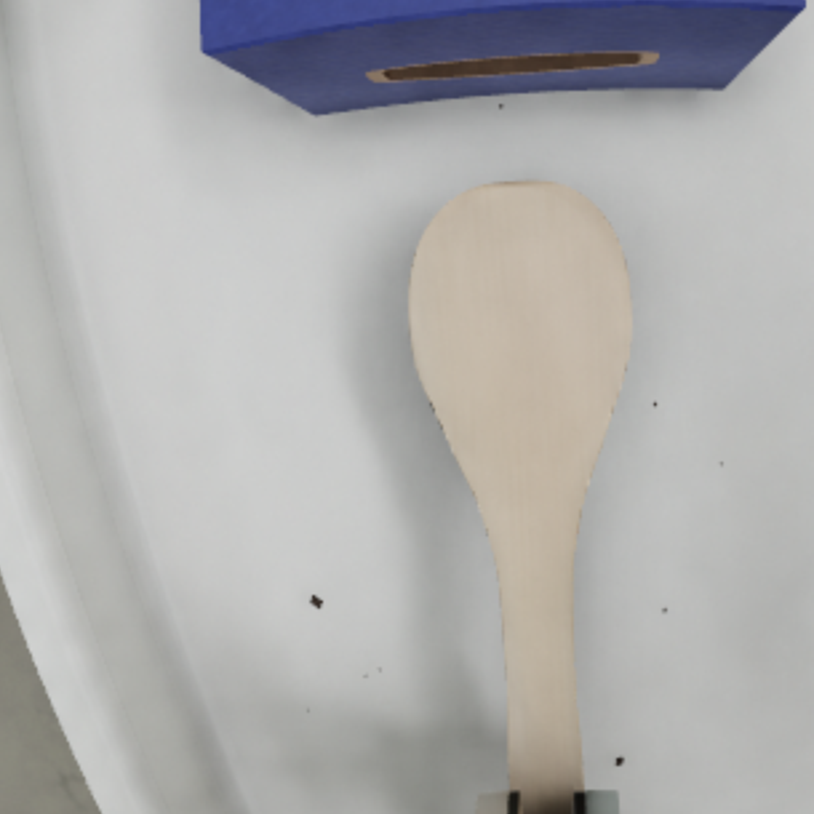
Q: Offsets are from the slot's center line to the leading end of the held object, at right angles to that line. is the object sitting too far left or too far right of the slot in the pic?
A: too far left
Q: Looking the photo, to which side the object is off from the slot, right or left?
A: Left
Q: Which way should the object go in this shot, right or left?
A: It should go right.
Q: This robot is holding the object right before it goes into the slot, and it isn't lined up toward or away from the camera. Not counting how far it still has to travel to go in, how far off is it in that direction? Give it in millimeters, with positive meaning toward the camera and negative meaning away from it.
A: +5 mm
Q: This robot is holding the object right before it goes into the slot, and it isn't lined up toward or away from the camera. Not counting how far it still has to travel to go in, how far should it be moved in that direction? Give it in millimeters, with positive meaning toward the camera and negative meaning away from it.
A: -5 mm
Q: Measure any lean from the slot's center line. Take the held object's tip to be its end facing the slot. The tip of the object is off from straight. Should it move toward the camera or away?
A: toward
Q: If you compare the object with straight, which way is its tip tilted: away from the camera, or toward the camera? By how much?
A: Away from the camera, 7 degrees
